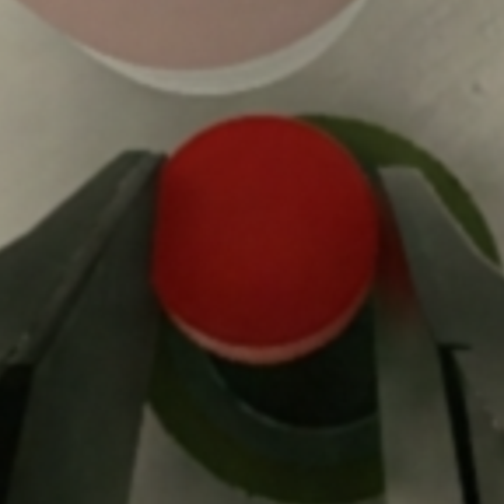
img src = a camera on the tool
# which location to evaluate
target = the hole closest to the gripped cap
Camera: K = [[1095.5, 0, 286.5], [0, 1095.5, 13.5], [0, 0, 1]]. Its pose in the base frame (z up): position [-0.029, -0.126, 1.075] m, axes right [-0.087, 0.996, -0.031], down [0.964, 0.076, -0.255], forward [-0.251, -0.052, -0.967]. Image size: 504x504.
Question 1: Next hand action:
Tilt the gripped cap's tail end 11° down in the image, pivoting on its leading end. Move the gripped cap 7.2 mm right and 7.8 mm down in the image. Then slide it straight in.

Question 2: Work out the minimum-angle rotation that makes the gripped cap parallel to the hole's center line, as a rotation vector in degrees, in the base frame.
[0, 11, 0]

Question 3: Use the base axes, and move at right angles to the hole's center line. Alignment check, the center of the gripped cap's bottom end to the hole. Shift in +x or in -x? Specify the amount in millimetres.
+x, 7.2 mm

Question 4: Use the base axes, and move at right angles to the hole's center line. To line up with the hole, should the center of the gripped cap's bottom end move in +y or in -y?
+y
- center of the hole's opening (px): (315, 303)
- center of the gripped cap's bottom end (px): (262, 244)
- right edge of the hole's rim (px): (439, 303)
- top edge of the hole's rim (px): (314, 179)
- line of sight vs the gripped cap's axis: 14°
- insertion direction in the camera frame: [0.03, 0.25, 0.97]
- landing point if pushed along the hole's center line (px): (264, 246)
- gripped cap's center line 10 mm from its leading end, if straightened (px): (258, 240)
